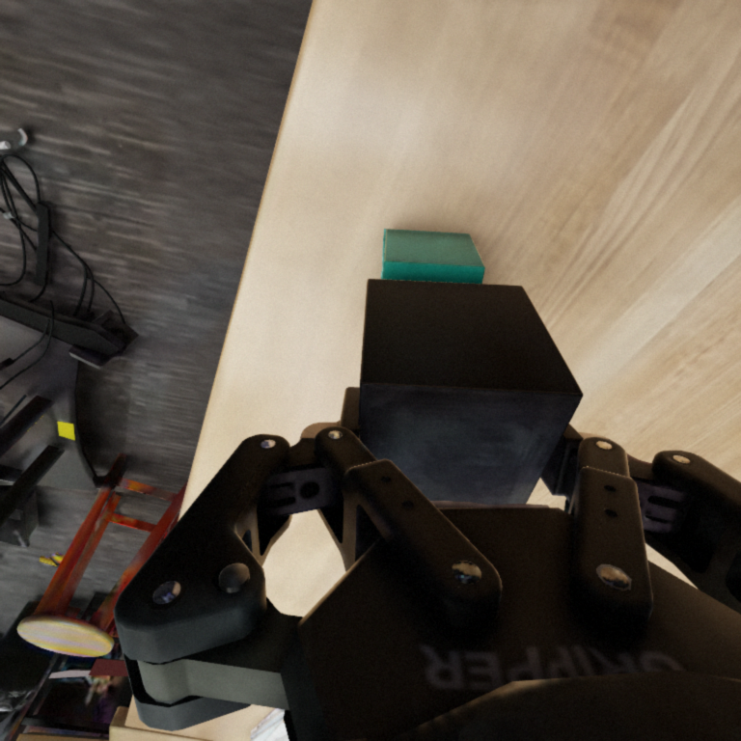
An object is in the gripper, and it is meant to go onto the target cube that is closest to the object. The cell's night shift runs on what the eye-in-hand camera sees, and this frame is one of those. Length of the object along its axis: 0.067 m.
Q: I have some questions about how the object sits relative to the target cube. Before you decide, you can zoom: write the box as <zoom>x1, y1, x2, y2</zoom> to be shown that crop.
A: <zoom>250, 150, 580, 480</zoom>
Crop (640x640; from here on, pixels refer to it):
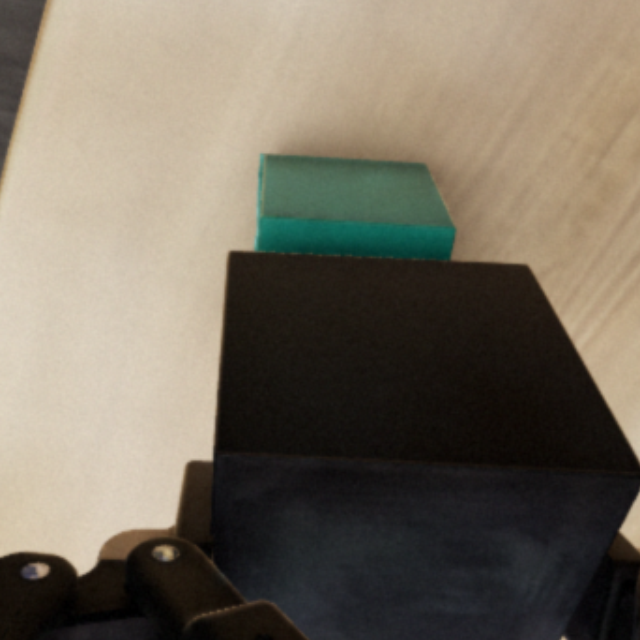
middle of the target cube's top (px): [345, 313]
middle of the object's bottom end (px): [356, 378]
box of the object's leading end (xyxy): [218, 247, 529, 482]
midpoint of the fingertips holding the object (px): [366, 494]
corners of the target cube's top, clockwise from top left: [259, 215], [459, 227], [420, 397], [248, 386]
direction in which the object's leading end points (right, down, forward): [0.03, -0.64, 0.77]
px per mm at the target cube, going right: 4.2
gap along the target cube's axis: 5.8 mm
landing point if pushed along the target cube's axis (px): [354, 365]
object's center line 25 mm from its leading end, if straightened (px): [365, 440]
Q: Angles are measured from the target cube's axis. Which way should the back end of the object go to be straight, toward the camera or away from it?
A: Toward the camera, by 4°.
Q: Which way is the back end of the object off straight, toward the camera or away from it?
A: Away from the camera, by 4°.
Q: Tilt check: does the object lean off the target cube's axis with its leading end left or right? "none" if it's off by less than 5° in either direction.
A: none
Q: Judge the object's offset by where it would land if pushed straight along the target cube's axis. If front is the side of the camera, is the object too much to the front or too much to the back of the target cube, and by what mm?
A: Too much to the back, 15.1 mm.
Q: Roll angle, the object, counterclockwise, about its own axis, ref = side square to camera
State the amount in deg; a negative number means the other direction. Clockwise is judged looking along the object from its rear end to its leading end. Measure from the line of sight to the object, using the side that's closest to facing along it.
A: -15
